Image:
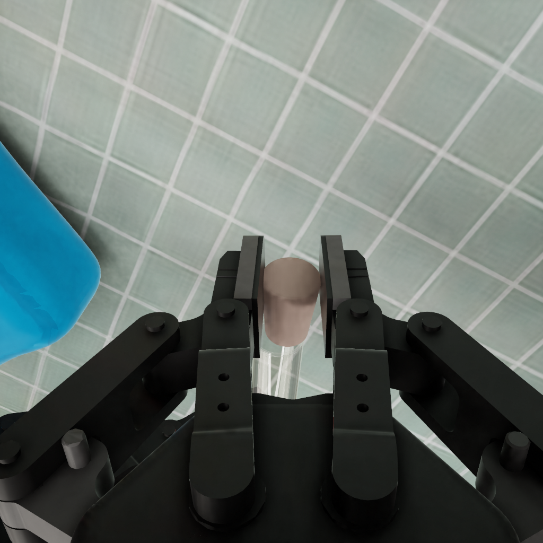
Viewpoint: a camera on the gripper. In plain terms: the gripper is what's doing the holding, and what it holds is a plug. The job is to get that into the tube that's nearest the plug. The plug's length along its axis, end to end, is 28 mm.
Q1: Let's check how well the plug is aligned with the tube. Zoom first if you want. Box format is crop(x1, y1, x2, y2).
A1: crop(220, 220, 350, 350)
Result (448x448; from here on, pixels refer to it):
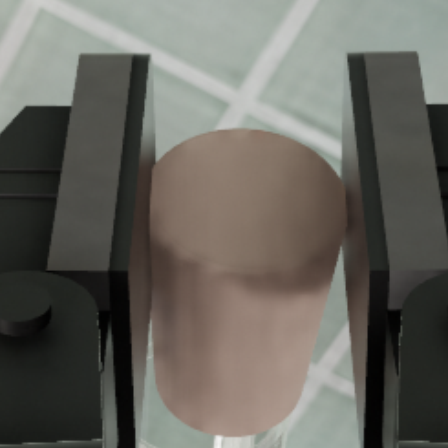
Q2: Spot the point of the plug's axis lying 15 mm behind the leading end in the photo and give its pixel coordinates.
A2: [237, 285]
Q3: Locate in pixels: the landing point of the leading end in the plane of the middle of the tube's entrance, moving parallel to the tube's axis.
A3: [227, 397]
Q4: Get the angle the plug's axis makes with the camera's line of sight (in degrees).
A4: 39
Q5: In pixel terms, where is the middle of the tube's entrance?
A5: [199, 397]
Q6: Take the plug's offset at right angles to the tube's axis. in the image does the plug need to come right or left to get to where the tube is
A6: left
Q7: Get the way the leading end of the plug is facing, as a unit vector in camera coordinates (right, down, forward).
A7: [-0.04, 0.70, 0.71]
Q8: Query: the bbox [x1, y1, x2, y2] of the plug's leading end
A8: [154, 323, 303, 440]
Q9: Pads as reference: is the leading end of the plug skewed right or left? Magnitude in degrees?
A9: 4° left
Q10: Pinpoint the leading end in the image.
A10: [228, 381]
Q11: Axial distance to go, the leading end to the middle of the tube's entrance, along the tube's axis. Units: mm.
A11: 2.4 mm
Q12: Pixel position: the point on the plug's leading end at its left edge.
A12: [154, 374]
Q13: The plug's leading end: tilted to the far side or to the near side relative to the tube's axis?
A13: Far side
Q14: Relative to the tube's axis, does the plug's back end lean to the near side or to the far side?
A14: Near side
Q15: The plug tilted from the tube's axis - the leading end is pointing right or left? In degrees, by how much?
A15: 0°
